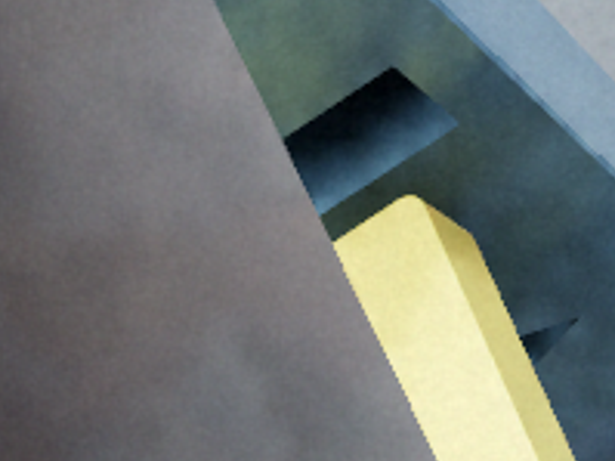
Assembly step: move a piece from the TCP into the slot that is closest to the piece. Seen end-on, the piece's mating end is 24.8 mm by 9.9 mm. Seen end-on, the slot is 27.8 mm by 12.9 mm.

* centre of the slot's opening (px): (293, 183)
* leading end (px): (329, 276)
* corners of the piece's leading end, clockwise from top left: (191, 332), (415, 187), (466, 222), (250, 359)
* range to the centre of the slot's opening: 16.6 cm
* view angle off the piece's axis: 61.7 degrees
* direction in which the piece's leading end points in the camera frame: [-0.34, -0.76, 0.55]
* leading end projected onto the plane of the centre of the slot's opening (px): (320, 255)
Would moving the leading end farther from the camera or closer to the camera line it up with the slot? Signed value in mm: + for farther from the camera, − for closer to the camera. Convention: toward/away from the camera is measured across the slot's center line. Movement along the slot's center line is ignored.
-13.0
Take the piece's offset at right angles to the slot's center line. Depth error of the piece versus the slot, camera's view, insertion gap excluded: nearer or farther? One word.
farther
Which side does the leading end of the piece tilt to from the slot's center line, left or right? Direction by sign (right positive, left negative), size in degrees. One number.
0.7
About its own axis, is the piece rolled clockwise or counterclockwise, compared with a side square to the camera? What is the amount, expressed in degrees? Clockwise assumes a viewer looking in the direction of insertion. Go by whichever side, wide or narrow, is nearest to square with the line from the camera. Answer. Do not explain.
20.5 degrees counterclockwise
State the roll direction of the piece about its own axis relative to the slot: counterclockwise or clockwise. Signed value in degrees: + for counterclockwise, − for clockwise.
1.7
